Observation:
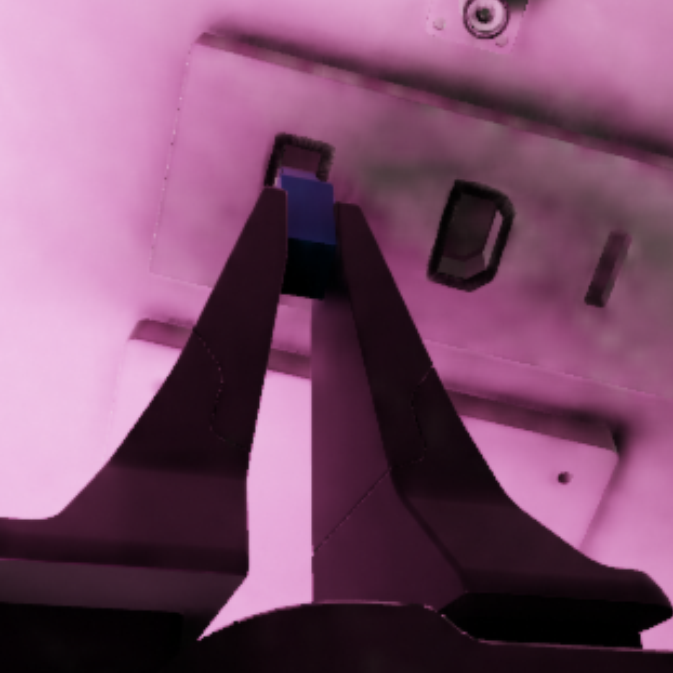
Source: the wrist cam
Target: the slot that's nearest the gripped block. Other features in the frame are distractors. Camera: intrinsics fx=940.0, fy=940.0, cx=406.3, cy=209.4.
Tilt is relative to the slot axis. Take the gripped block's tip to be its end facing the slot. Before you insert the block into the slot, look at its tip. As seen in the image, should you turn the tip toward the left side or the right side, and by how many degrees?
The right side, 11 degrees
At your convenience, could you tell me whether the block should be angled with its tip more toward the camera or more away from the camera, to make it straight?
Toward
